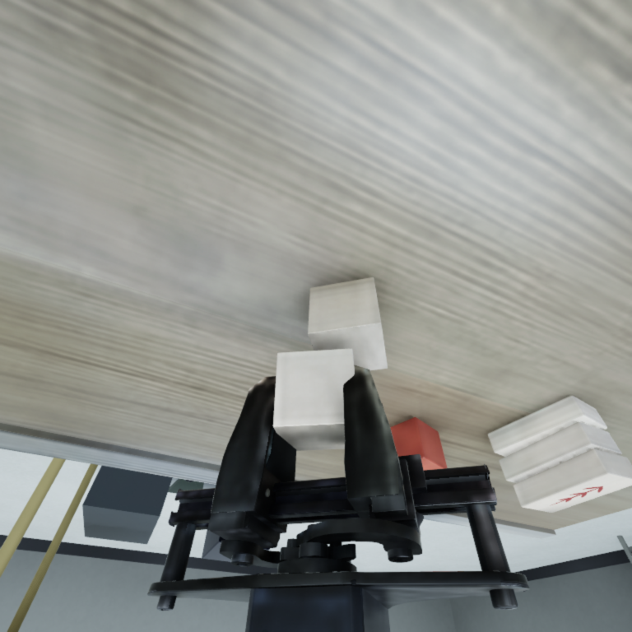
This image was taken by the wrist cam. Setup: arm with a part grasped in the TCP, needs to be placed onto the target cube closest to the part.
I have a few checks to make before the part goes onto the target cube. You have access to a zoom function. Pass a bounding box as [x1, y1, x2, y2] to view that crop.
[240, 260, 470, 490]
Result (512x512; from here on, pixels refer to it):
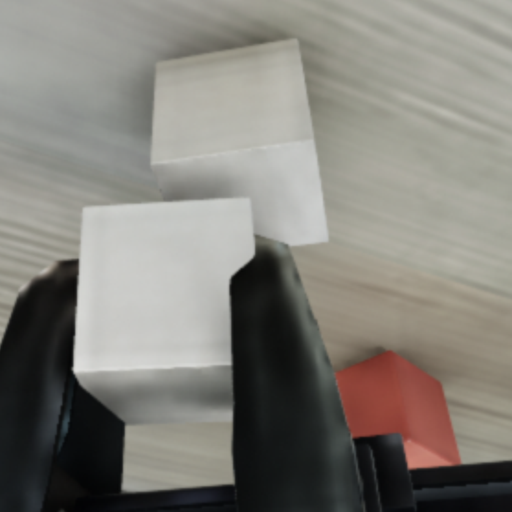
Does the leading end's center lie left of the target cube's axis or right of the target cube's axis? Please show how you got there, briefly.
Leading end at (172, 241), target cube at (244, 205)
Gap along the axis ≈ 4.5 mm
Pushed straight on, it lands at (172, 221)
Its miss has a component of 71.5 px left
Scale that way ≈ 5.39 px/mm
Offset = 71.5 / 5.39 = 13.3 mm
So: Left
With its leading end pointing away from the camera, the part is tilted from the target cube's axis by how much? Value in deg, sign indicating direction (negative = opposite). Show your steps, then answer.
If it were straight, the part would be seen about 53° from end-on
It's seen about 62° from end-on
Its back end leans 62 - 53 = 9° farther from the camera, so its leading end points closer to the camera
So: -9
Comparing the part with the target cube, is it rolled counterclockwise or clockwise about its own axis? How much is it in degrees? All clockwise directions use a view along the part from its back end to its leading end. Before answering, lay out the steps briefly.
Across its leading end, its midline runs from (95, 245) to (250, 236)
Matched to the target cube, that would run from (98, 250) to (249, 231)
So it's rolled about 8° clockwise
So: Clockwise, 8 deg
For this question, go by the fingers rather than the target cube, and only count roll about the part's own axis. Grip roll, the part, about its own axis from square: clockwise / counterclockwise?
Clockwise
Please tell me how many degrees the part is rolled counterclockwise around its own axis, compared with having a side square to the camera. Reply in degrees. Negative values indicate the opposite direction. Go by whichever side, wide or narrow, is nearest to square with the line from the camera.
4
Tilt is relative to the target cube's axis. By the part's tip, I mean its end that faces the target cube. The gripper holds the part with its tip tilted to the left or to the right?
The tip is tilted to the left.
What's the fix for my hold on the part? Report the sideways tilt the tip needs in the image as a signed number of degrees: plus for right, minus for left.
2°
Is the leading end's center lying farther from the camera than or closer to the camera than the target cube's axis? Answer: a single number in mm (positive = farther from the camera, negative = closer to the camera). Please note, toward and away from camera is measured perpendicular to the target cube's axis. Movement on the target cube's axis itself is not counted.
4.4
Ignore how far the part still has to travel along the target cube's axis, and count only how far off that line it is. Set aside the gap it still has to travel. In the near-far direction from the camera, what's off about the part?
It's too far from the camera.
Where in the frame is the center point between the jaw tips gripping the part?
(178, 277)
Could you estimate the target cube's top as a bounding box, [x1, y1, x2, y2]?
[149, 139, 330, 260]
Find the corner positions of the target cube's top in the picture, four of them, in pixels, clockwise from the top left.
(149, 164), (315, 139), (330, 242), (184, 260)
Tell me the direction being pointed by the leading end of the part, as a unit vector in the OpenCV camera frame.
[-0.02, -0.80, 0.60]
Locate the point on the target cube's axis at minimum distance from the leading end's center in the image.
(245, 225)
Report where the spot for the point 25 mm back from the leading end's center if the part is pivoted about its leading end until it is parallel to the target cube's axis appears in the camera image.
(169, 366)
